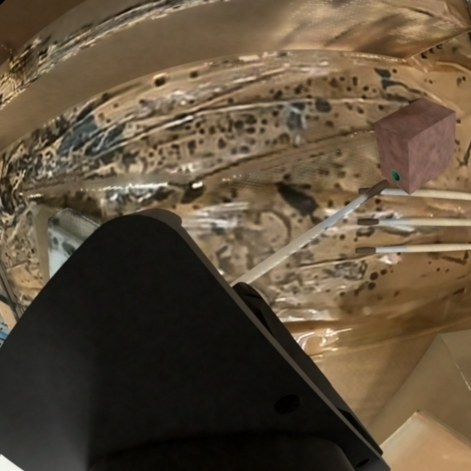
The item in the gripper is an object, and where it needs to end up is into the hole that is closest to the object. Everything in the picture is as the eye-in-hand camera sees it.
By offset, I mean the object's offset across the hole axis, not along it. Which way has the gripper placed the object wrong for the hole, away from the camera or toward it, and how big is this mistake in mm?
Toward the camera, 8.9 mm.
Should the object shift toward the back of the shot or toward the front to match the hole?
Toward the back
